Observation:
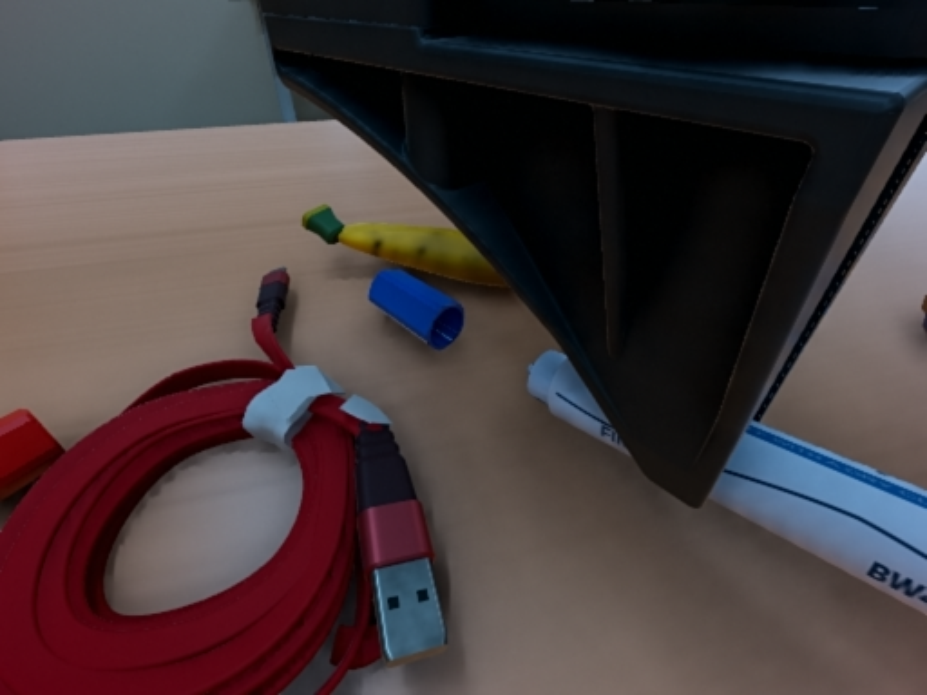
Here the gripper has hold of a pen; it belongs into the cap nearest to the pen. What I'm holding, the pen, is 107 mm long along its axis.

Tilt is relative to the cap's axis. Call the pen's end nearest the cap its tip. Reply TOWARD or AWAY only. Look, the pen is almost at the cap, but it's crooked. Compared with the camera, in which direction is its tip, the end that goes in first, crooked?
AWAY
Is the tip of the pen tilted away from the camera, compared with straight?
Yes
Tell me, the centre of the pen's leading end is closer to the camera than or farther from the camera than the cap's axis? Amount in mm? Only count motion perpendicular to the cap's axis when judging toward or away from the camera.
1.0 mm closer
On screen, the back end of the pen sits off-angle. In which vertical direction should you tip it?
Down
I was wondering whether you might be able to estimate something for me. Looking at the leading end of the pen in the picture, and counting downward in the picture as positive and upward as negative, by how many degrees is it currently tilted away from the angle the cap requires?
+6°
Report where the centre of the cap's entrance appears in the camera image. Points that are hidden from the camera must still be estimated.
(446, 327)
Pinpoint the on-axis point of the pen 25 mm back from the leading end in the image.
(608, 404)
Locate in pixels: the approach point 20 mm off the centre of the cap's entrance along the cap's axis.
(493, 356)
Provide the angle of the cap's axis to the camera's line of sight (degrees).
55
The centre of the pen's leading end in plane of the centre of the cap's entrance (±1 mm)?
No
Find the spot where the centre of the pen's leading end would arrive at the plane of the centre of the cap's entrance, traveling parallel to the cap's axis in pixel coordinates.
(450, 318)
